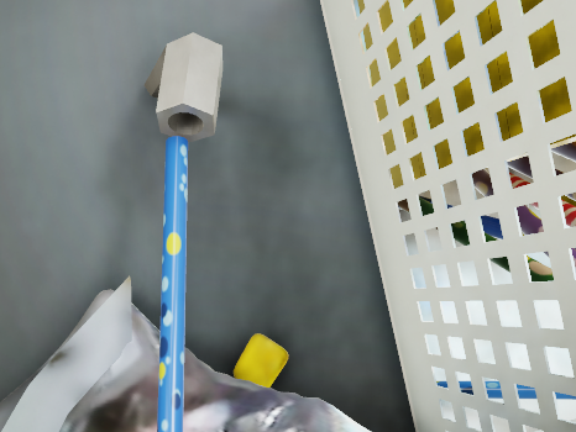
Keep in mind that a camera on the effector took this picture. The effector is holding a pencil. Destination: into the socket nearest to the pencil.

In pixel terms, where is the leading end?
(176, 141)
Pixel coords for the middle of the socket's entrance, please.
(185, 124)
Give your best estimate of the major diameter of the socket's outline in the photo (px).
36
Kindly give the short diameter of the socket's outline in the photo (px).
22
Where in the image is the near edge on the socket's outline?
(187, 112)
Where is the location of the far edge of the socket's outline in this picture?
(184, 134)
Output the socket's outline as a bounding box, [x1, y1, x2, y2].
[167, 112, 204, 134]
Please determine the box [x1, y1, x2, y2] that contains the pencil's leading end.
[165, 135, 187, 147]
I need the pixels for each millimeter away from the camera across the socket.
2.0
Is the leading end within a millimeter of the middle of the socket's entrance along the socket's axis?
Yes
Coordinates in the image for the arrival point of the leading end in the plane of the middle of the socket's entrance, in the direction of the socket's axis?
(177, 140)
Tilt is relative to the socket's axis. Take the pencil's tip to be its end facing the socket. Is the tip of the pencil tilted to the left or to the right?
The tip is tilted to the left.
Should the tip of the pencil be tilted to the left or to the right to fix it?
The tip should be tilted to the right.
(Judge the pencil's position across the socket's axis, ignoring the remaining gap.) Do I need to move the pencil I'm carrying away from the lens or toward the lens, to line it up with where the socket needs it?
I need to move it toward the lens.
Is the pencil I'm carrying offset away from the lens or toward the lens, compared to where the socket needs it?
It's offset away from the lens.
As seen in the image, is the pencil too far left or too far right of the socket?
Too far left
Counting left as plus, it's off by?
1.9 mm
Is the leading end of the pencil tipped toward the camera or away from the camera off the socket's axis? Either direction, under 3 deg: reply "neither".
neither
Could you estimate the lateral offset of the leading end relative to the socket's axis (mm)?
9.1
